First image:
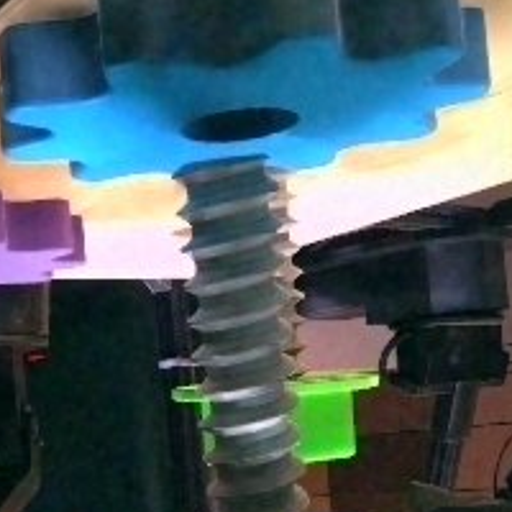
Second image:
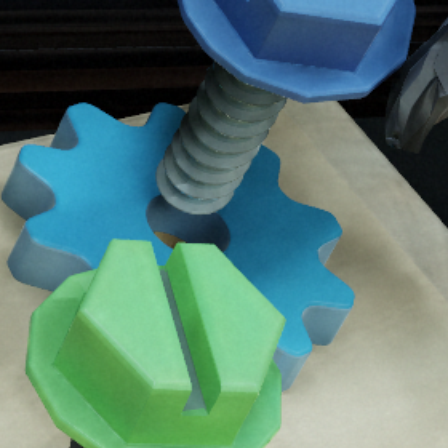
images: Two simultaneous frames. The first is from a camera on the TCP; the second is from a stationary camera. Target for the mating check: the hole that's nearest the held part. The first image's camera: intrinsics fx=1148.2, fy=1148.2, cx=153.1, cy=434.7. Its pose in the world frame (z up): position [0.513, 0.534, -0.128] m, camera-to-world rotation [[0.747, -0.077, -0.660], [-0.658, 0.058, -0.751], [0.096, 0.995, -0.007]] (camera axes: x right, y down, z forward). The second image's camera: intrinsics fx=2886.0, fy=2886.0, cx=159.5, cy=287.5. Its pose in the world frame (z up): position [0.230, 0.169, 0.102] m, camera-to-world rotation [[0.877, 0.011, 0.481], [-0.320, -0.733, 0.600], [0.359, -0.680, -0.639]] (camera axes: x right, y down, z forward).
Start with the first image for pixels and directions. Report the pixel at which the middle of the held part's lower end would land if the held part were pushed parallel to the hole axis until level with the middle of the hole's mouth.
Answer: (215, 122)

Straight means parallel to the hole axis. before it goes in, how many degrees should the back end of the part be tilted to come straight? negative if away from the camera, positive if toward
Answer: +14°

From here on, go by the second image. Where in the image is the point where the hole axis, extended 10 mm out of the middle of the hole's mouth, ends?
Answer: (213, 176)

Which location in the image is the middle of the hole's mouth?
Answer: (188, 224)

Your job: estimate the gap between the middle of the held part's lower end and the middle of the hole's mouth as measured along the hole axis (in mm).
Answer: 4

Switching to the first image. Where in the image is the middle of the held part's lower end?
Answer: (219, 158)

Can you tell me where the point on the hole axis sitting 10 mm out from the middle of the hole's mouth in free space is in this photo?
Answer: (247, 216)

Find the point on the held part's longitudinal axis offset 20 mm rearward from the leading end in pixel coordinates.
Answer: (237, 338)

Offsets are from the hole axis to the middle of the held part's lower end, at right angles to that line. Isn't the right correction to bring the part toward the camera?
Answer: No

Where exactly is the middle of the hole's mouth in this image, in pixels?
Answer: (239, 126)

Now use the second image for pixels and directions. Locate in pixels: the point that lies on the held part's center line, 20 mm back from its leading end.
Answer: (229, 111)

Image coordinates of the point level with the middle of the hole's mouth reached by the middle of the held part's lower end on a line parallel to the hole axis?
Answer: (177, 206)

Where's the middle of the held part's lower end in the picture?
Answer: (187, 187)

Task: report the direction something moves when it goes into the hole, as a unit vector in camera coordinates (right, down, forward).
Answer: [-0.36, 0.68, 0.64]

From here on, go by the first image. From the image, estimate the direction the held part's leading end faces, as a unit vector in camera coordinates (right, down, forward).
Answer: [-0.12, -0.96, -0.24]
